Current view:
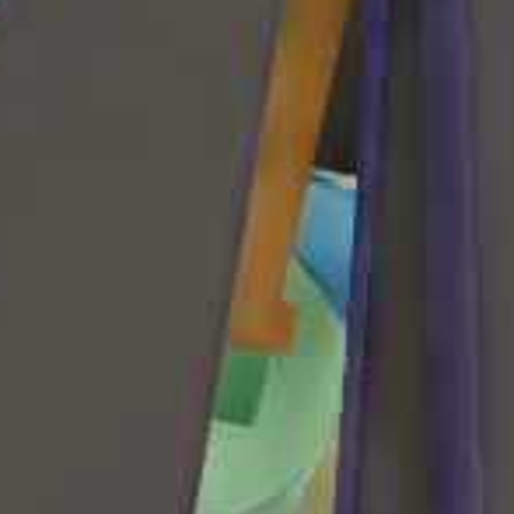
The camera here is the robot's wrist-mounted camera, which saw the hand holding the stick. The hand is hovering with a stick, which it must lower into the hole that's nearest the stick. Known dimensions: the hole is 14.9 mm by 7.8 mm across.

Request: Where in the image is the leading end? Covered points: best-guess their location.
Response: [234, 331]
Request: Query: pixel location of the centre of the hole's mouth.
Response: [180, 365]
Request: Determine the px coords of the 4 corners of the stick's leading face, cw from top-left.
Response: [174, 309], [295, 318], [293, 353], [172, 344]
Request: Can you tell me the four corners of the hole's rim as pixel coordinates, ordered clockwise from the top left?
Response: [104, 302], [276, 341], [256, 429], [82, 389]
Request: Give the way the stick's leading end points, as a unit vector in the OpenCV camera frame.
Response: [-0.05, 0.34, 0.94]
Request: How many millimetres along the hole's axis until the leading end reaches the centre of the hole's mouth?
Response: 6.2 mm
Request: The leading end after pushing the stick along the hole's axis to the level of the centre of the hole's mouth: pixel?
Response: [228, 351]
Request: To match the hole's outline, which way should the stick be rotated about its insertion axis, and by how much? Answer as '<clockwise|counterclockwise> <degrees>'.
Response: clockwise 8.8
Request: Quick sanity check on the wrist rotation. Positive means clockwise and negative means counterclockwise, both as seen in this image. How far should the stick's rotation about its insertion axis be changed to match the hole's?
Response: 8.8°
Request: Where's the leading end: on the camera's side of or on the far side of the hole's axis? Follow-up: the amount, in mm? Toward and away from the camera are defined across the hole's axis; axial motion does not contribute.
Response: 2.1 mm to the far side
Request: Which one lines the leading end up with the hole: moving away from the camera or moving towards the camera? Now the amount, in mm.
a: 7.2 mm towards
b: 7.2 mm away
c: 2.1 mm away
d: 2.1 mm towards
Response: d
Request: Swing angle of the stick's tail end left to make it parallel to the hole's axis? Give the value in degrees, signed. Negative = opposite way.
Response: -1.5
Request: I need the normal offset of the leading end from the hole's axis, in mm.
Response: 4.3
